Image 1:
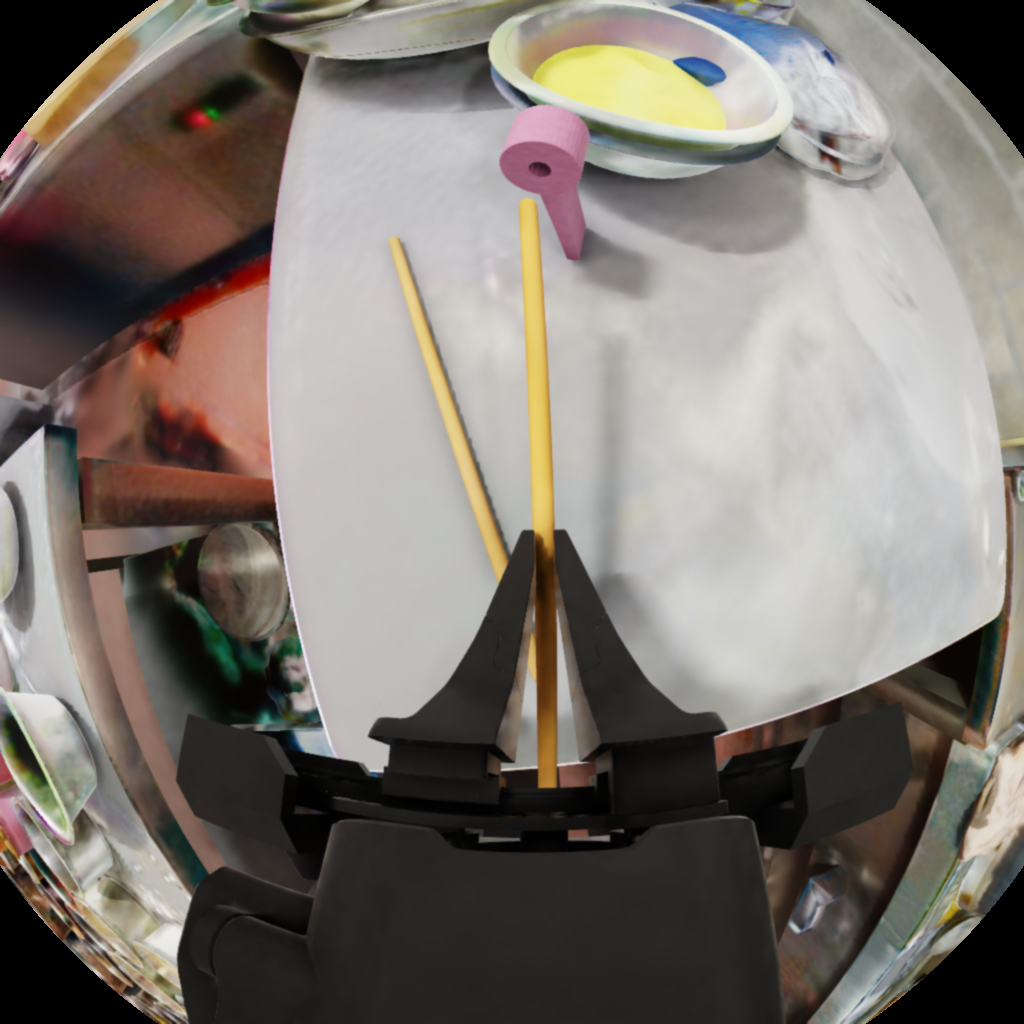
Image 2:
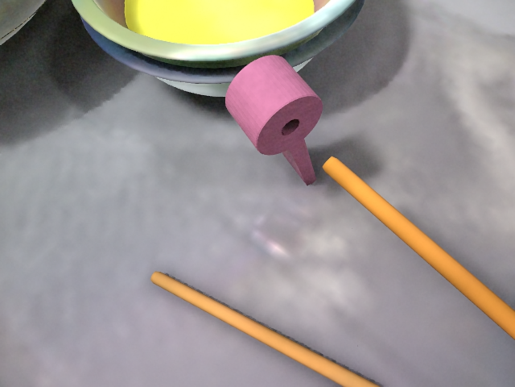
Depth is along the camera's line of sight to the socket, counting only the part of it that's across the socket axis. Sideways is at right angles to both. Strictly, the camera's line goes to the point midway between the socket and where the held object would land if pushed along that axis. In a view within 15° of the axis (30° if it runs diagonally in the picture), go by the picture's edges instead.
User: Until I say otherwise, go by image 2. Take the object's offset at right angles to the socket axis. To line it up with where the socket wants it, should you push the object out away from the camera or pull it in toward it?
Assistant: Push out

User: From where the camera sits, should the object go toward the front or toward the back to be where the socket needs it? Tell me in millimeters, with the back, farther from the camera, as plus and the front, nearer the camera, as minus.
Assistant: +5.4 mm

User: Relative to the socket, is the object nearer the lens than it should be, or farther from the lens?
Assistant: Nearer

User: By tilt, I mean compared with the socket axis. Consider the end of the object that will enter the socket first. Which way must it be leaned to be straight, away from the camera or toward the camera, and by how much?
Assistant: Away from the camera, 14°

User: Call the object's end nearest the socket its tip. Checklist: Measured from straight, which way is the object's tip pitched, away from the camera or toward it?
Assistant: The tip is pitched 14° toward the camera.

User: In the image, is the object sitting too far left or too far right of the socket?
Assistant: Right

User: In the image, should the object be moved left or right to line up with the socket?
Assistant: Left

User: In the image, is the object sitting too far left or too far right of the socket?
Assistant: Right

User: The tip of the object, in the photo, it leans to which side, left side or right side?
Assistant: left

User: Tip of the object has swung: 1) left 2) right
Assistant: 1

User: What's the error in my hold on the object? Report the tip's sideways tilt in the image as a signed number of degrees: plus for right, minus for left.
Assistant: -9°
